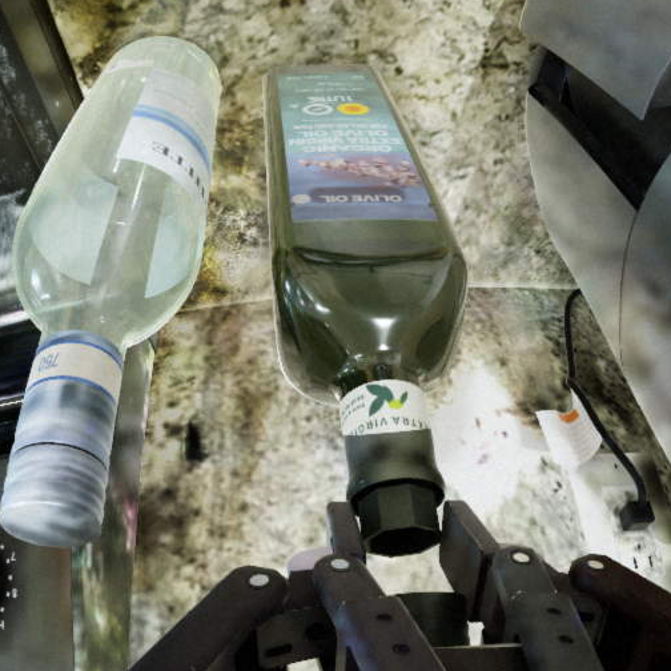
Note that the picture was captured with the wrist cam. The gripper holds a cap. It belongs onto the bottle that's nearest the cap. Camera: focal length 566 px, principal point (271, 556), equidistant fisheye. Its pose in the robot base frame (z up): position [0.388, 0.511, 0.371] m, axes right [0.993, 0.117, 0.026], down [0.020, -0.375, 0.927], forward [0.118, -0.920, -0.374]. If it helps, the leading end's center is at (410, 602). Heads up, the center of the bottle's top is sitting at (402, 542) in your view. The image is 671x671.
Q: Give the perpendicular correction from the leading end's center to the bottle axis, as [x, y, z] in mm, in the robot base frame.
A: [4.1, -11.2, 0.0]
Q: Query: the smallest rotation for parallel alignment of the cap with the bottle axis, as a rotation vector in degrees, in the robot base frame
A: [-8, -1, 0]
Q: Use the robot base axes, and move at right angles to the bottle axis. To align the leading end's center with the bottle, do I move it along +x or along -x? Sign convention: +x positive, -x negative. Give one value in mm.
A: +4
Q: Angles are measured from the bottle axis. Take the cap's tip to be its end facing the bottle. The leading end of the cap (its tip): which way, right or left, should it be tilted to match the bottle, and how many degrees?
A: Left, 2.0°
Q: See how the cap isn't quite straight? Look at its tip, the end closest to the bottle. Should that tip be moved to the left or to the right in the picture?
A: Left
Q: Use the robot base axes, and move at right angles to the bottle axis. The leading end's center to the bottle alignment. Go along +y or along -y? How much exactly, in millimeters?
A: 11 mm -y
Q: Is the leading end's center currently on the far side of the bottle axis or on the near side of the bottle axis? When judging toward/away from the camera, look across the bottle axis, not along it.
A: near side
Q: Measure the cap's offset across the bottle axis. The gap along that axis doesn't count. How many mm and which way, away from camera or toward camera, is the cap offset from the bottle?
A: 12 mm toward the camera.
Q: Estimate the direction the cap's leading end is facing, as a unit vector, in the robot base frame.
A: [-0.02, 0.14, -0.99]
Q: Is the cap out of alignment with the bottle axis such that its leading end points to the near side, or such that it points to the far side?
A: near side
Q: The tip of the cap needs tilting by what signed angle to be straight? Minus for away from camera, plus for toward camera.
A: -7.7°
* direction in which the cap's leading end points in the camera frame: [-0.03, -0.97, 0.24]
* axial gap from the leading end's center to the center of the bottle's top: 23 mm
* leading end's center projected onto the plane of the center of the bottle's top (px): (401, 526)
